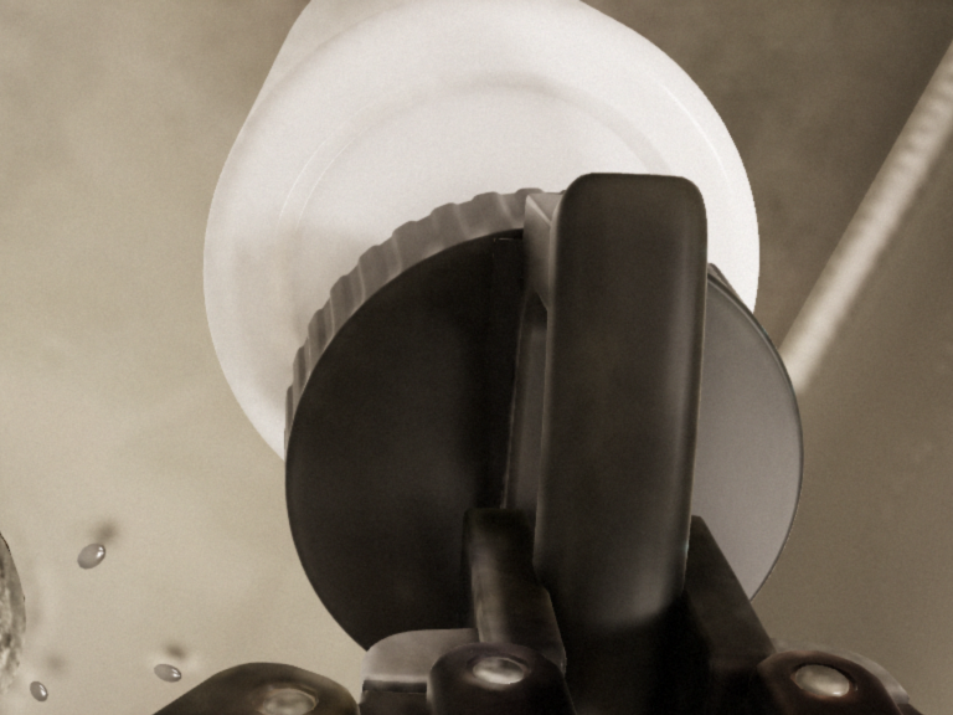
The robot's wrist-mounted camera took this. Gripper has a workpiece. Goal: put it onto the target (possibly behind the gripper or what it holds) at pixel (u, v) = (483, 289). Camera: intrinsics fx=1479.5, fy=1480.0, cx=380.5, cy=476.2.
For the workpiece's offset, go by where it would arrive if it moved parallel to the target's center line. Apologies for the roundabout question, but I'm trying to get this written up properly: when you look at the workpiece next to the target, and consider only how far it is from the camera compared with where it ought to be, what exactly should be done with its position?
Move it closer to the camera
